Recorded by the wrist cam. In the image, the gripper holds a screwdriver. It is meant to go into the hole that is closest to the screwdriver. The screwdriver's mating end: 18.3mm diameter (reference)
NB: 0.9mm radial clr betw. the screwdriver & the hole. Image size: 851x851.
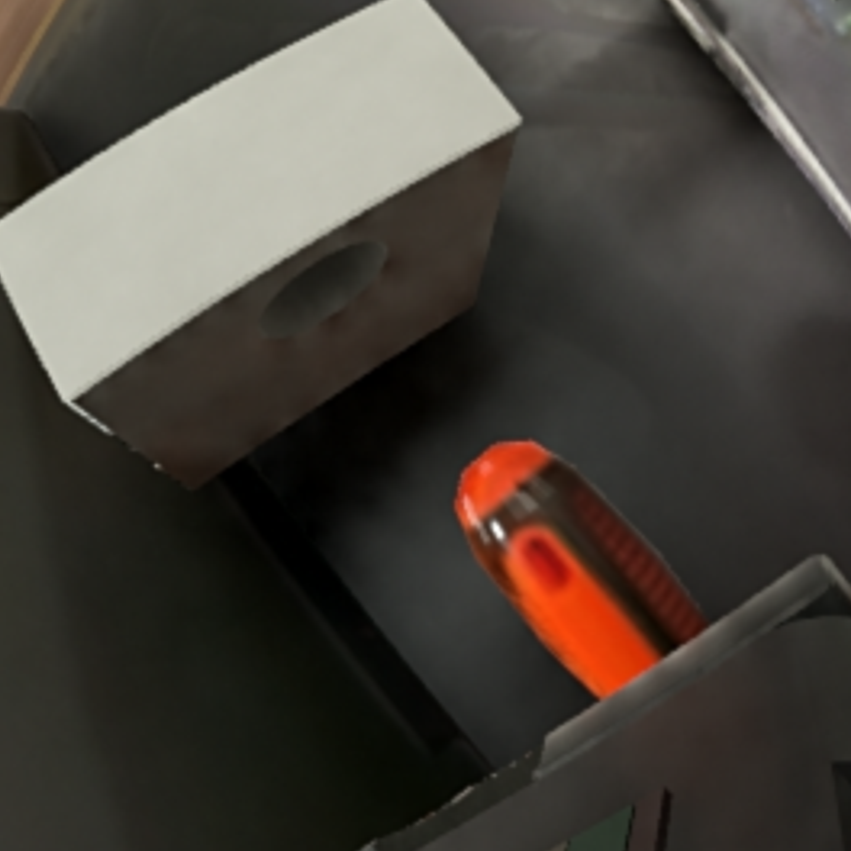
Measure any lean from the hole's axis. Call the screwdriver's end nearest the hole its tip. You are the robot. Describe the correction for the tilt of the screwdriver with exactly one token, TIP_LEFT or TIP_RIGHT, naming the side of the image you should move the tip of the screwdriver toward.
TIP_RIGHT
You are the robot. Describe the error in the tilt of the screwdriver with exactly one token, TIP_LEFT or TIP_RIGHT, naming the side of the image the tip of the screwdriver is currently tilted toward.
TIP_LEFT
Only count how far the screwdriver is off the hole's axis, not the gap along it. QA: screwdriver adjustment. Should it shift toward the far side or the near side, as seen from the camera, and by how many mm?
Near side, 4.0 mm
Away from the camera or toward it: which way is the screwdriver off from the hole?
away
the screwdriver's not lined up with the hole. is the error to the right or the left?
to the right
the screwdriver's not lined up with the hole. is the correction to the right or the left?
to the left
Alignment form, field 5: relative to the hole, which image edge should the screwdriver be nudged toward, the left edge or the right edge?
Left edge
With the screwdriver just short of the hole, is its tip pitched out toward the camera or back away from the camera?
Out toward the camera
